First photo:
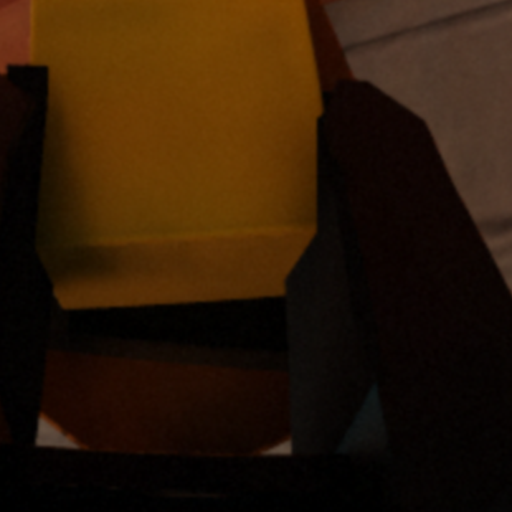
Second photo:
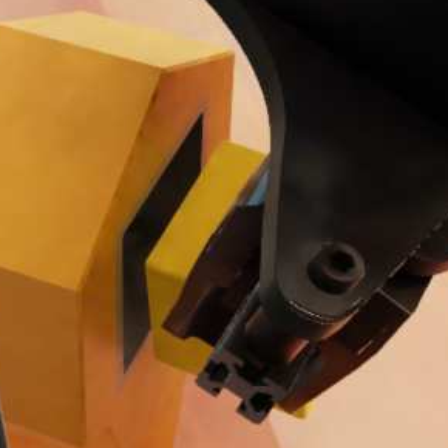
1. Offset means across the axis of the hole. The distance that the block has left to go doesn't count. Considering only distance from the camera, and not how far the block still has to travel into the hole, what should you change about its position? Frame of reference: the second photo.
Move it closer to the camera
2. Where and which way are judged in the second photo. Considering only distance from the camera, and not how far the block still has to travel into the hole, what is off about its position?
It is too far from the camera
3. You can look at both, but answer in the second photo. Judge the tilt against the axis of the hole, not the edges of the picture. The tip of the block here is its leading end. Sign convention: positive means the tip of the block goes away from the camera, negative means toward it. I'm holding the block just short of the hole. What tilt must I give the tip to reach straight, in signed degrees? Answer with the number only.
-2
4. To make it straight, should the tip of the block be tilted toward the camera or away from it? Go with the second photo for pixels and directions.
The tip should be tilted 2° toward the camera.
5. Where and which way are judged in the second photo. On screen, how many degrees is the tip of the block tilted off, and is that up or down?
4°, up
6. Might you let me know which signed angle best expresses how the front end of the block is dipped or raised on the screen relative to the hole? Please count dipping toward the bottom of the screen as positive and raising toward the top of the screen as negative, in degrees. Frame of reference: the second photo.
-4°
